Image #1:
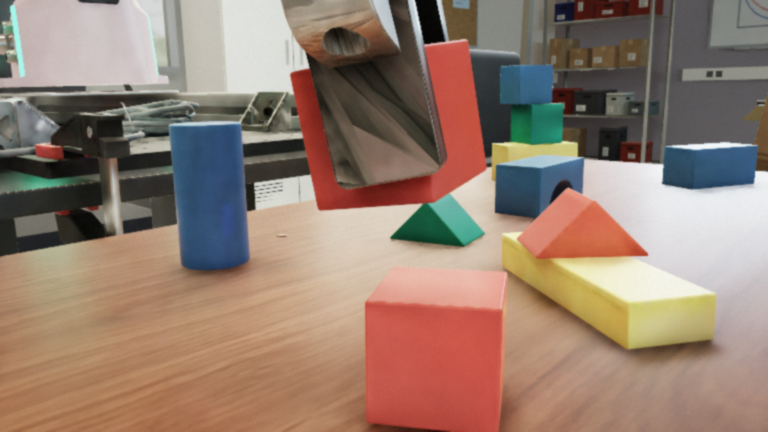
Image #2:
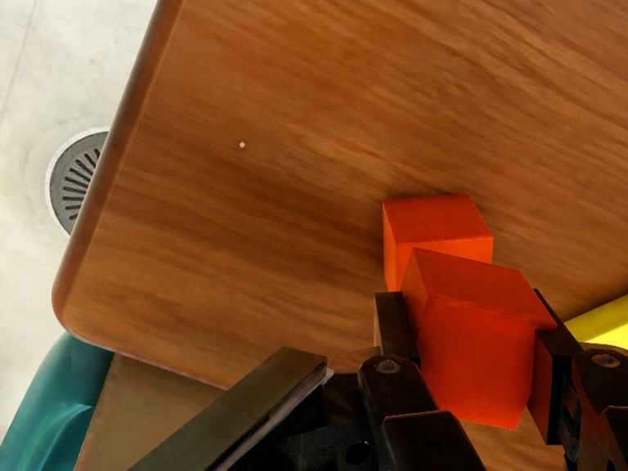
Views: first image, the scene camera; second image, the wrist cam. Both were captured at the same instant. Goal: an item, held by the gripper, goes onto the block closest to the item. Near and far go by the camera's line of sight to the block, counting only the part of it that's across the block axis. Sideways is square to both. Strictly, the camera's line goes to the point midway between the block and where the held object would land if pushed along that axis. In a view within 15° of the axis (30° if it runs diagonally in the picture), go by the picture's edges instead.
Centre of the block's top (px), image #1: (440, 284)
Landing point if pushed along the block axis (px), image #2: (434, 262)
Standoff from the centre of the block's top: 22.8 mm
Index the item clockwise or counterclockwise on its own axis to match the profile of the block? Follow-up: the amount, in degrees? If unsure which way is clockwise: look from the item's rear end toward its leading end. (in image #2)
17 degrees counterclockwise
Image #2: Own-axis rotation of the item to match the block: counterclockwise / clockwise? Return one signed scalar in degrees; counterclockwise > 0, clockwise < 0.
17
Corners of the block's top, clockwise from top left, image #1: (391, 265), (508, 270), (502, 309), (363, 301)
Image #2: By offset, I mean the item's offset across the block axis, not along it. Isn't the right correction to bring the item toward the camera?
No
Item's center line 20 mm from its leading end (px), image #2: (465, 343)
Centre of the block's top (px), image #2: (443, 282)
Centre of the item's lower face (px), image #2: (451, 306)
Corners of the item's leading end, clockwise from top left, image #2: (412, 245), (521, 269), (487, 363), (384, 341)
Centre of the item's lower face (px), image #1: (405, 190)
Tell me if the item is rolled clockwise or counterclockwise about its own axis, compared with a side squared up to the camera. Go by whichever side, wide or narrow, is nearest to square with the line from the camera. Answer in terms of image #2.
Clockwise
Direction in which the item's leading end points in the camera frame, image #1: [0.19, 0.96, 0.21]
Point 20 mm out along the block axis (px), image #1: (440, 200)
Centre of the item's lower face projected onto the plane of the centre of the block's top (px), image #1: (406, 287)
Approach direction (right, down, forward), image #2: [-0.04, -0.48, 0.87]
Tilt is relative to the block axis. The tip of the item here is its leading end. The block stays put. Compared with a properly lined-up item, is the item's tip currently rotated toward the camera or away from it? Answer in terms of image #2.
The tip is rotated 10° away from the camera.
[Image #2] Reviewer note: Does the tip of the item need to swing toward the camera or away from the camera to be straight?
The tip needs to swing 10° toward the camera.
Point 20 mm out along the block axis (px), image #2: (459, 322)
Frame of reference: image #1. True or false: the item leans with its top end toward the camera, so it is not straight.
True
